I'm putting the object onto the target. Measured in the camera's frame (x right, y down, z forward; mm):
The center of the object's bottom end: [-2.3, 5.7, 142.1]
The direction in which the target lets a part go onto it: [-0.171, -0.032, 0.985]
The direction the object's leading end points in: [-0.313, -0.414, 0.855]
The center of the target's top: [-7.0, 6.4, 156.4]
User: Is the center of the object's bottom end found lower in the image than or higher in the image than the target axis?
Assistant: higher

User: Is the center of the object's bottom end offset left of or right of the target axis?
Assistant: right

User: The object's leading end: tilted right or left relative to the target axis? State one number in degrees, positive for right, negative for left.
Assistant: -9

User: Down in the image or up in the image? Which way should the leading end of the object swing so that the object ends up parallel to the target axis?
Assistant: down
